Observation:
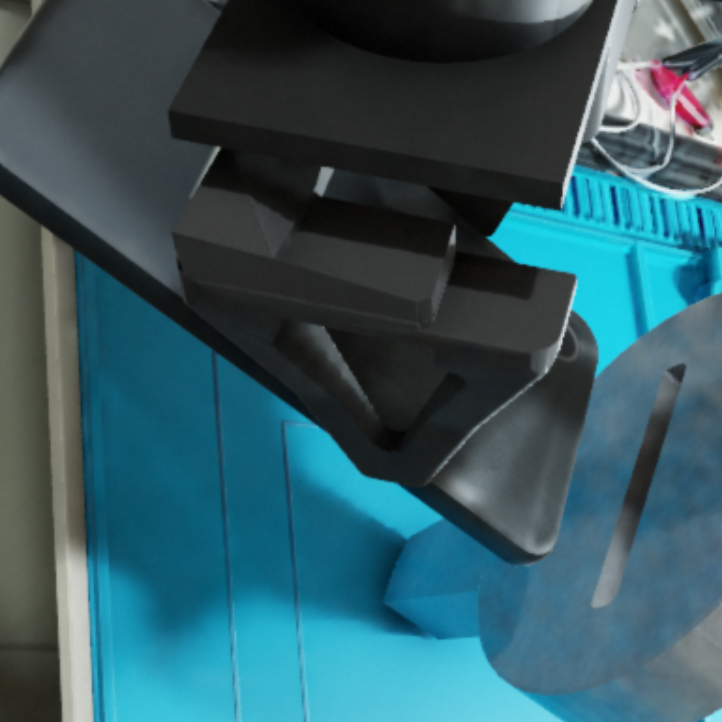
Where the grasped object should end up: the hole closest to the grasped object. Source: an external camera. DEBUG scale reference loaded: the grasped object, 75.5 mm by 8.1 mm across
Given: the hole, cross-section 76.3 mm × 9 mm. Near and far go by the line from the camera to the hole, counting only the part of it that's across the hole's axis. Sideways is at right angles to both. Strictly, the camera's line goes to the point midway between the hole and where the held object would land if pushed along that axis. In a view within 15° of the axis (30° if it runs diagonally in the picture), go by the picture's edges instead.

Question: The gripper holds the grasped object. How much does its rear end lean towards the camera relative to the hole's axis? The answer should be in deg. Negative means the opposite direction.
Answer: 1

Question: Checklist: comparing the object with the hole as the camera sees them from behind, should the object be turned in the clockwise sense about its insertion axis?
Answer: Yes

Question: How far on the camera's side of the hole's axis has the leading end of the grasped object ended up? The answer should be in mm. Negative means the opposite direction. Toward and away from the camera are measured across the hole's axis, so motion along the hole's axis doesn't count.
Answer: 8.9

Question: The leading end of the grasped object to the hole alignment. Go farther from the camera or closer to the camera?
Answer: Farther

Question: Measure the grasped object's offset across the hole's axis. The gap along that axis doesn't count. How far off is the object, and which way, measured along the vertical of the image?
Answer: 5.5 mm toward the bottom

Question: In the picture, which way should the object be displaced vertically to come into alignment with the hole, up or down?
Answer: Up
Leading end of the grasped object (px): (571, 452)
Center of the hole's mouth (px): (641, 479)
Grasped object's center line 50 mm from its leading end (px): (419, 333)
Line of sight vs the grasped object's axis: 62 degrees
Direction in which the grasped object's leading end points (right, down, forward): [0.73, 0.55, 0.41]
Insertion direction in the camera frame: [0.74, 0.55, 0.39]
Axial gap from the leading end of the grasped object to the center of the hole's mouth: 24.7 mm
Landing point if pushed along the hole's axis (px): (641, 507)
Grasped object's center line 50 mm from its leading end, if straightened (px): (418, 332)
